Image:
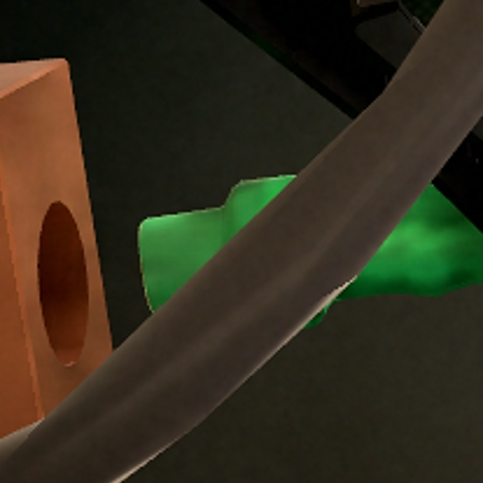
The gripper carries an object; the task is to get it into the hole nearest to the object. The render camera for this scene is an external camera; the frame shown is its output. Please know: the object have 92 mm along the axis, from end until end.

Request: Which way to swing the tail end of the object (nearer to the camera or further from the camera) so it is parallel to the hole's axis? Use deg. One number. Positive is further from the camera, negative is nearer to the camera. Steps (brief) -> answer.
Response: If it were straight, the object would be seen about 73° from end-on
It's seen about 83° from end-on
Its tail end leans 83 - 73 = 10° further from the camera, so its leading end points nearer to the camera
Answer: -10
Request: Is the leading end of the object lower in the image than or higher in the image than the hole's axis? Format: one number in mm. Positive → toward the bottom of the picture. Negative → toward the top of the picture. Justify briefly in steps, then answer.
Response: Leading end at [146, 269], hole at [63, 283]
Gap along the axis ≈ 10.8 mm
Pushed straight in, it lands at [62, 276]
Its miss has a component of 7.5 px toward the top of the picture
Scale that way ≈ 8.06 px/mm
Offset = 7.5 / 8.06 = 0.9 mm
Answer: -0.9
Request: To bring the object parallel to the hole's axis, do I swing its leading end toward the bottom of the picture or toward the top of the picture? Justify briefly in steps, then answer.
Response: Leading end at [146, 269]
30 mm back along its center line: [387, 238]
If it were straight, that would be at [382, 248]
The difference has a component of 10.1 px toward the top of the picture
At about 8.14 px/mm, that's 10.1 / 8.14 = 1.2 mm
Its tail end leans asin(1.2 / 30) = 2° that way, so its leading end points toward the bottom of the picture
Answer: up
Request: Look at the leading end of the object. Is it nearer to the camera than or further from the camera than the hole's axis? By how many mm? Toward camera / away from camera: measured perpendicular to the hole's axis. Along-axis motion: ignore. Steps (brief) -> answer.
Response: Leading end at [146, 269], hole at [63, 283]
Gap along the axis ≈ 10.8 mm
Pushed straight in, it lands at [62, 276]
Its miss has a component of 0.2 px nearer to the camera
Scale that way ≈ 2.62 px/mm
Offset = 0.2 / 2.62 = 0.1 mm
Answer: 0.1 mm nearer
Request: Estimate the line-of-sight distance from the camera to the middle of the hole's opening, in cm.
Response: 36.9 cm
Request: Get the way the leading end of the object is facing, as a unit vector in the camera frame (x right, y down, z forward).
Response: [-0.99, 0.13, -0.01]
